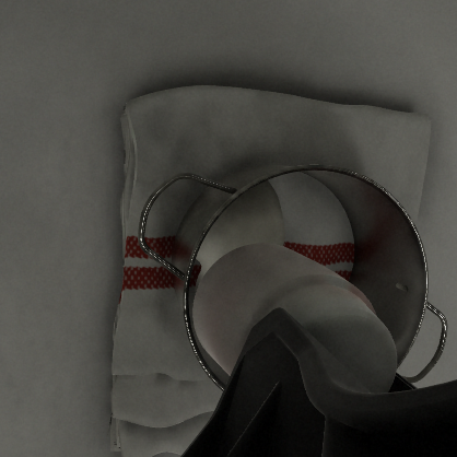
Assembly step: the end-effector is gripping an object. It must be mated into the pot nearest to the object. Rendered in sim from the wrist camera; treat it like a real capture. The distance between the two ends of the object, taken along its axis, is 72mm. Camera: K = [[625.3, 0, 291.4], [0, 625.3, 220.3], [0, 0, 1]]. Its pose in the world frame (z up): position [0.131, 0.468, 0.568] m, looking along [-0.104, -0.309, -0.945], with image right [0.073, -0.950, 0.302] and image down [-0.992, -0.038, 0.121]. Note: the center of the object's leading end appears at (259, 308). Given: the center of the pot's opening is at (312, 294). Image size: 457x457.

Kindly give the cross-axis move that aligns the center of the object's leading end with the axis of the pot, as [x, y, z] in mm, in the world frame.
[1.9, -23.0, 0.0]
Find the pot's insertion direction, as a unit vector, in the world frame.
[0.00, 0.00, -1.00]
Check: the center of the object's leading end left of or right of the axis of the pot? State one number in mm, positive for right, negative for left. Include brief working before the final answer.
Leading end at (259, 308), pot at (312, 294)
Gap along the axis ≈ 11.3 mm
Pushed straight in, it lands at (251, 299)
Its miss has a component of 61.3 px left
Scale that way ≈ 2.66 px/mm
Offset = 61.3 / 2.66 = 23.0 mm
So: -23.0
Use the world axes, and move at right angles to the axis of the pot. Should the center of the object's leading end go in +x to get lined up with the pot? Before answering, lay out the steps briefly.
Move right ≈ 23.1 mm, along [0.08, -1.00, 0.00]
Move down in the image ≈ -0.1 mm, along [-1.00, -0.08, 0.00]
x: 23.1 × 0.08 + -0.1 × -1.0 = 1.9 mm
So: Yes
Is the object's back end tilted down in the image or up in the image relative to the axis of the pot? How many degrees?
Down, 2 degrees
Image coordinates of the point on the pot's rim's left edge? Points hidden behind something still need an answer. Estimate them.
(187, 304)
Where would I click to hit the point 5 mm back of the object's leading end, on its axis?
(262, 312)
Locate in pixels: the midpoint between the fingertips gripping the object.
(322, 347)
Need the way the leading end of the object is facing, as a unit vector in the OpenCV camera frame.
[-0.28, -0.15, 0.95]
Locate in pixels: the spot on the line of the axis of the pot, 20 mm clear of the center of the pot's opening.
(332, 308)
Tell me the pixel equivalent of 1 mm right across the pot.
2.6
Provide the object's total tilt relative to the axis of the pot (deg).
2 degrees
